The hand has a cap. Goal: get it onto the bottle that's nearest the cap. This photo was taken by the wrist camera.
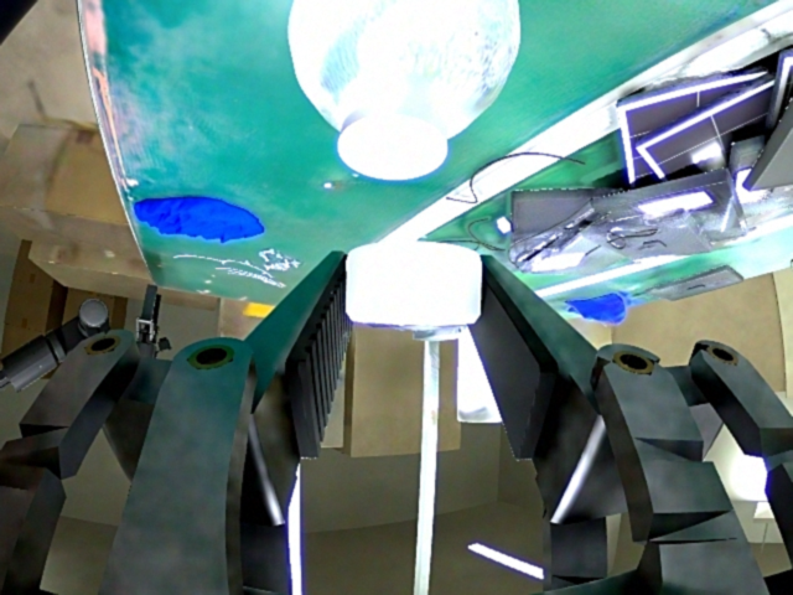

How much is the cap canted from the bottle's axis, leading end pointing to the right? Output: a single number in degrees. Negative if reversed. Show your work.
Leading end at (414, 257)
10 mm back along its center line: (413, 295)
If it were straight, that would be at (413, 294)
The difference has a component of 0.2 px to the right
At about 3.83 px/mm, that's 0.2 / 3.83 = 0.1 mm
Its rear end leans asin(0.1 / 10) = 1° that way, so its leading end points to the left
=> -1

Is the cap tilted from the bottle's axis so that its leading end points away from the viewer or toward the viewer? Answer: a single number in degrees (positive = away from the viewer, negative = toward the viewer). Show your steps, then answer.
Leading end at (414, 257)
10 mm back along its center line: (413, 295)
If it were straight, that would be at (413, 294)
The difference has a component of 1.5 px away from the viewer
At about 1.0 px/mm, that's 1.5 / 1.0 = 1.5 mm
Its rear end leans asin(1.5 / 10) = 9° that way, so its leading end points toward the viewer
=> -9

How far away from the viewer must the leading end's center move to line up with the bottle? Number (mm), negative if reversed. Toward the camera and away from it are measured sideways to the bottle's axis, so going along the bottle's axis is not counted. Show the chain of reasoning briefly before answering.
Leading end at (414, 257), bottle at (392, 150)
Gap along the axis ≈ 28.3 mm
Pushed straight on, it lands at (415, 169)
Its miss has a component of 18.3 px away from the viewer
Scale that way ≈ 2.0 px/mm
Offset = 18.3 / 2.0 = 9.2 mm
=> -9.2

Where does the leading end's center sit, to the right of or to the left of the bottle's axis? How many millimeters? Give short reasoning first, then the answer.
Leading end at (414, 257), bottle at (392, 150)
Gap along the axis ≈ 28.3 mm
Pushed straight on, it lands at (415, 169)
Its miss has a component of 23.5 px to the right
Scale that way ≈ 3.5 px/mm
Offset = 23.5 / 3.5 = 6.7 mm
=> Right, 6.7 mm

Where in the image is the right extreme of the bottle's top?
(447, 152)

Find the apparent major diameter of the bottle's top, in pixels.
109 px

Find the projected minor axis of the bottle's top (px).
64 px

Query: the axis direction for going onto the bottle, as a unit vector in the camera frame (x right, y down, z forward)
[0.03, -0.97, 0.25]

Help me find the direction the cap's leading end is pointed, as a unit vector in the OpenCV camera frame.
[0.03, -0.99, 0.11]
